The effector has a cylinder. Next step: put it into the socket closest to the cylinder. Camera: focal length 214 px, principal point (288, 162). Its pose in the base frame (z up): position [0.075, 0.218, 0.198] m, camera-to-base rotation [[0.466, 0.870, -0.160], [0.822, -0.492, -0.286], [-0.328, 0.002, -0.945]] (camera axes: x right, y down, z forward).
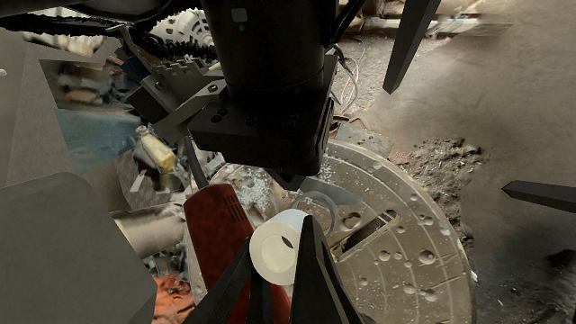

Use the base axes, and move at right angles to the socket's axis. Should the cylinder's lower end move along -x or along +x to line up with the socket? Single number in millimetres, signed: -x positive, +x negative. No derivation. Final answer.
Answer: 0.7

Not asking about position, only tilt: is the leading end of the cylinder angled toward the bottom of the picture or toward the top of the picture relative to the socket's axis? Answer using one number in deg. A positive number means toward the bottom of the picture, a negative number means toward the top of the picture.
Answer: 0

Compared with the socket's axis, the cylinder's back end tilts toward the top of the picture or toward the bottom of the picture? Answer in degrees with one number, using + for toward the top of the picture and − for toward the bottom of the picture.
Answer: 0

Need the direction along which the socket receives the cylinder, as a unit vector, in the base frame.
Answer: [0.00, 0.00, -1.00]

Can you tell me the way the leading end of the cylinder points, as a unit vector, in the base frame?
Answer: [0.00, -0.01, -1.00]

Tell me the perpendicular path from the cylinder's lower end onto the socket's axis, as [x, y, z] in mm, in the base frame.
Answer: [-0.7, 3.4, 0.0]
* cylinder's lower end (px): (294, 234)
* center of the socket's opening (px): (310, 218)
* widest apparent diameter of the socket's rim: 44 px
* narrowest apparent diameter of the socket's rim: 40 px
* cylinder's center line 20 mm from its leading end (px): (284, 245)
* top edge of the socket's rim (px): (310, 197)
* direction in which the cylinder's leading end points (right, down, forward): [0.32, 0.00, 0.95]
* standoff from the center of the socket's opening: 33.2 mm
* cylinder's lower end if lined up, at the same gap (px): (298, 231)
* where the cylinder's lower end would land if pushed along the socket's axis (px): (306, 221)
